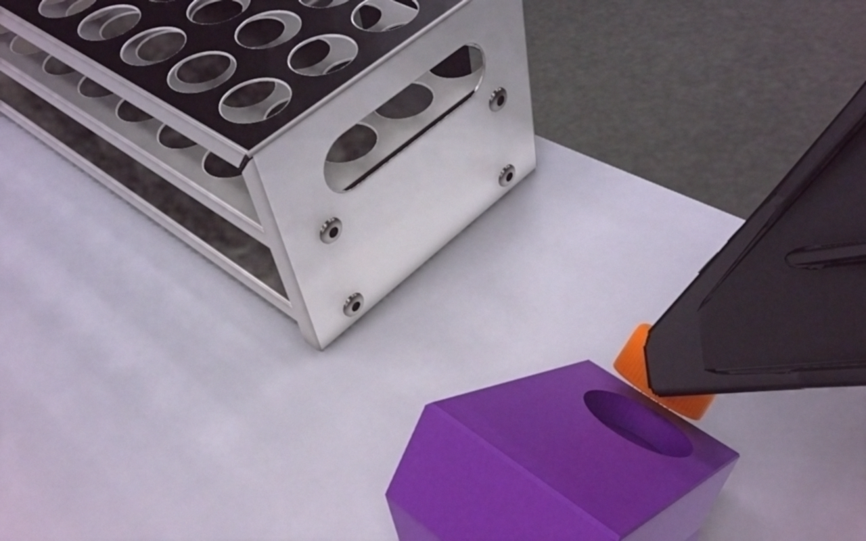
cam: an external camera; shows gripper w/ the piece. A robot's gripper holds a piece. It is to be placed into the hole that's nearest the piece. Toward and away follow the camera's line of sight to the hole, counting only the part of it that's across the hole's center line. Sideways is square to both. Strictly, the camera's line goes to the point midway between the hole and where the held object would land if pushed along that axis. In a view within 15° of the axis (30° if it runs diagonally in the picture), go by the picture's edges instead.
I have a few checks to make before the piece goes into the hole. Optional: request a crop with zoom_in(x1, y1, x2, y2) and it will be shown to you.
zoom_in(470, 291, 720, 541)
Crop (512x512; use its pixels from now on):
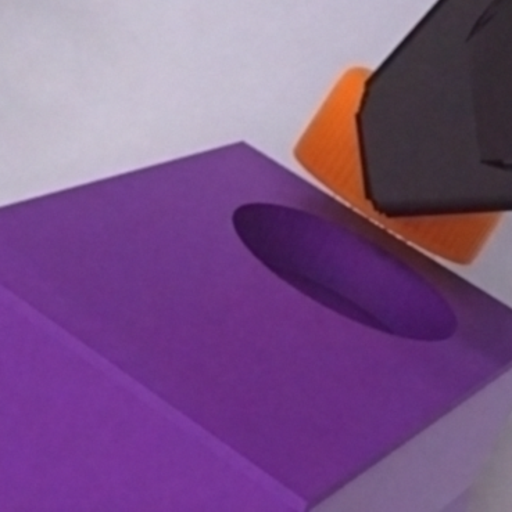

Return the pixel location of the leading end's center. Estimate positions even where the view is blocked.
[381, 207]

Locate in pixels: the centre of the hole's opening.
[344, 269]

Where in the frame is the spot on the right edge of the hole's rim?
[456, 329]

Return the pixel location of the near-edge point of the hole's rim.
[324, 306]

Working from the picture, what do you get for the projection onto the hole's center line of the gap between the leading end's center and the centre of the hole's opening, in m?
0.0041 m

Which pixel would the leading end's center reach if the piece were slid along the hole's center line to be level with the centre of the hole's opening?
[363, 241]

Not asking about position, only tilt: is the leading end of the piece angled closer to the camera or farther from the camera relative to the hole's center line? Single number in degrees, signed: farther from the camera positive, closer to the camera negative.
-8

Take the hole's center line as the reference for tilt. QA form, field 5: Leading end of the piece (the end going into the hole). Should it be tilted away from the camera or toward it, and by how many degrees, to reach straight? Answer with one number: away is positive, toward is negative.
8°

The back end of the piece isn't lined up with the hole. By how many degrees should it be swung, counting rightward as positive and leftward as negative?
-5°

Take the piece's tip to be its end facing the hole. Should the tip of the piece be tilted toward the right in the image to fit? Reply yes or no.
yes

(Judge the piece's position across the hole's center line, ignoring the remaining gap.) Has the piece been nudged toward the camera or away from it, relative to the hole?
Away from it
